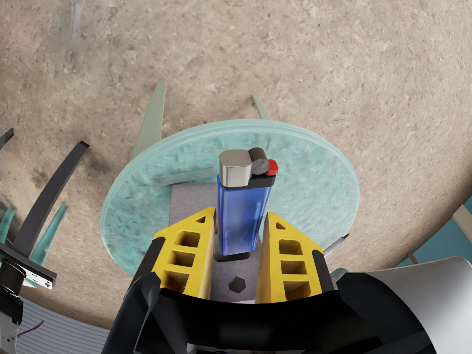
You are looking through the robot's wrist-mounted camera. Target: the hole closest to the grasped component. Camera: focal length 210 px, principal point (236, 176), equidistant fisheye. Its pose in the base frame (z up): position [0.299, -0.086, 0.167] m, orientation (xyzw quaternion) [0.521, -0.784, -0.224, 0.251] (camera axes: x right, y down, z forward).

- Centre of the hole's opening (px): (231, 253)
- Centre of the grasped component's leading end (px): (237, 247)
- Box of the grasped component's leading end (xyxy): [218, 238, 254, 256]
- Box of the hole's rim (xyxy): [212, 245, 249, 262]
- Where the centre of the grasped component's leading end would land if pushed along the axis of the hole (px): (235, 257)

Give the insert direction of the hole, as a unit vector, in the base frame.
[-0.90, 0.43, 0.00]

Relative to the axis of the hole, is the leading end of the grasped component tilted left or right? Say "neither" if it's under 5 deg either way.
neither

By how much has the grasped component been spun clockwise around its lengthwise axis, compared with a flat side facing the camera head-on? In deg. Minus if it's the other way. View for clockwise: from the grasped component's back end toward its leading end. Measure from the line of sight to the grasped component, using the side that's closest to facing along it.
-18

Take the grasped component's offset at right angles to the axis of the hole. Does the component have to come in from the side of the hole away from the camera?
No

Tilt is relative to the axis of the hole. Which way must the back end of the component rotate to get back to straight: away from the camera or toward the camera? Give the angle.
Away from the camera, 7°

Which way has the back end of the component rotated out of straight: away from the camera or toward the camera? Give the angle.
Toward the camera, 7°

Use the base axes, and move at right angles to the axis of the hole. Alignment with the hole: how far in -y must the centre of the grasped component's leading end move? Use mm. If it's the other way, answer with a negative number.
-1.8

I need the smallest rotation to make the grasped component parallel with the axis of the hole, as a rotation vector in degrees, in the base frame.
[3, 6, -3]

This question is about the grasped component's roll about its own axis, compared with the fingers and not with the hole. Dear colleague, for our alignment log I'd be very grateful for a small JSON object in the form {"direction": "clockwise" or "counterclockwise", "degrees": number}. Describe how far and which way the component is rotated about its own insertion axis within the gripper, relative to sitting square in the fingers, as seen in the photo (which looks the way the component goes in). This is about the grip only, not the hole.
{"direction": "counterclockwise", "degrees": 14}

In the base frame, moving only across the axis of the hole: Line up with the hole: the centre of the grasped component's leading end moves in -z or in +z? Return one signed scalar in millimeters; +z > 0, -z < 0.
-4.1

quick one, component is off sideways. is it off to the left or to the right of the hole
to the right
